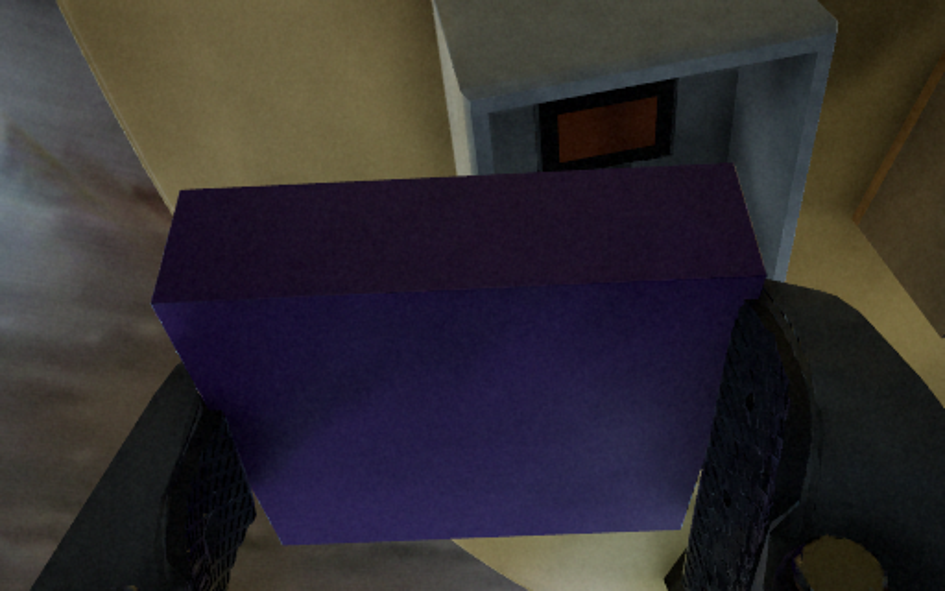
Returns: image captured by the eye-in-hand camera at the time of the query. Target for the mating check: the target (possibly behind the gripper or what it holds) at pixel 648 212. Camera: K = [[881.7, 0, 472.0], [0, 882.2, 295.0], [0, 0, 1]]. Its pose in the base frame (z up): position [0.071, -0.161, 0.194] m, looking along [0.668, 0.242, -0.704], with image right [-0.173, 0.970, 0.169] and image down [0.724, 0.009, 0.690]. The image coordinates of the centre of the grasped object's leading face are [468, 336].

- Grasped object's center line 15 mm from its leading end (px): [470, 425]
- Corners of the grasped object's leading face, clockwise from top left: [178, 188], [734, 160], [664, 436], [293, 451]
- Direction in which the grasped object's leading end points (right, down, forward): [-0.02, -0.79, 0.62]
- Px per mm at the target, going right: 6.0
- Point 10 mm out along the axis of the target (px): [667, 250]
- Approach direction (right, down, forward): [-0.17, -0.69, 0.70]

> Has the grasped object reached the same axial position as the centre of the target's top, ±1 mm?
No
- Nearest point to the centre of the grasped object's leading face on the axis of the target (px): [694, 305]
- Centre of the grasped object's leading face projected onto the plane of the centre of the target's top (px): [445, 237]
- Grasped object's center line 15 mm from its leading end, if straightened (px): [486, 415]

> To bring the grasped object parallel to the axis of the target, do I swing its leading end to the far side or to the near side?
Far side

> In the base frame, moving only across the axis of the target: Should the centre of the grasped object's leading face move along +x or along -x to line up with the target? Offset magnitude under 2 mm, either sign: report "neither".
-x

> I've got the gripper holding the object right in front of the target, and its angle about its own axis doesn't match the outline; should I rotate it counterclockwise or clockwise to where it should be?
Rotate it 2.6° counterclockwise.

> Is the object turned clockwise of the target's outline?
Yes.

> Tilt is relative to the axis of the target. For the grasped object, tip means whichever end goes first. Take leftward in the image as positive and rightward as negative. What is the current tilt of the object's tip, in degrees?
-10.3°

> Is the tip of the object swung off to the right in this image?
Yes.

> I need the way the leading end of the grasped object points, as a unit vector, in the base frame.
[-0.15, 0.12, -0.98]

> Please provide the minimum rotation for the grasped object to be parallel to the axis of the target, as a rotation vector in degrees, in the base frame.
[-7, -9, 0]

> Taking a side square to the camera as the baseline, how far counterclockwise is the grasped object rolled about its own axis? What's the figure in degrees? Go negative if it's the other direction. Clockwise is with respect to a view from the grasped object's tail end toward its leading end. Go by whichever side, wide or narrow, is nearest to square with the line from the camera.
2.1
